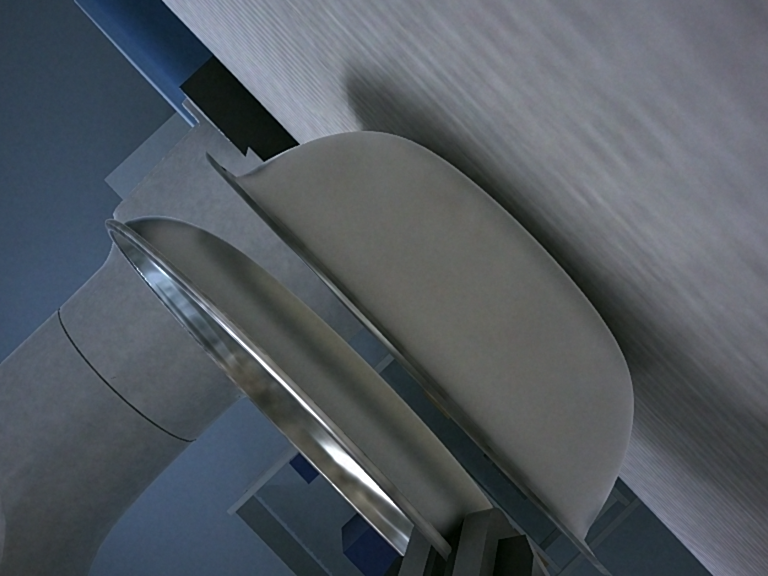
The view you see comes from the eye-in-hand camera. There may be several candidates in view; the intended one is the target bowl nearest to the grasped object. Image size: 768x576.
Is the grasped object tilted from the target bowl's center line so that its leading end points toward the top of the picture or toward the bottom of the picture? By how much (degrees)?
1° up
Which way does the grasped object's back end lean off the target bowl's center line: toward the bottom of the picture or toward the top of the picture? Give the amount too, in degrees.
1° down
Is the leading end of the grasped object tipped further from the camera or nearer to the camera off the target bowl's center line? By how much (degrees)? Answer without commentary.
11° further
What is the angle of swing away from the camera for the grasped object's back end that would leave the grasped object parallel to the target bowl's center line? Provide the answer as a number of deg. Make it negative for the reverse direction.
11
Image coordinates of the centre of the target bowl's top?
(398, 359)
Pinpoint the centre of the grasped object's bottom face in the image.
(354, 398)
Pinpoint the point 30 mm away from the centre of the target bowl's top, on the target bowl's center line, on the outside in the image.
(310, 444)
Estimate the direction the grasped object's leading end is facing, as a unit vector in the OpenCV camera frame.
[0.70, -0.67, 0.24]
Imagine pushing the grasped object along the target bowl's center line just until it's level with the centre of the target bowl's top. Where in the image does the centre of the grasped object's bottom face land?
(396, 358)
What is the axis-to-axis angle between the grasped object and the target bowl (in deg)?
11
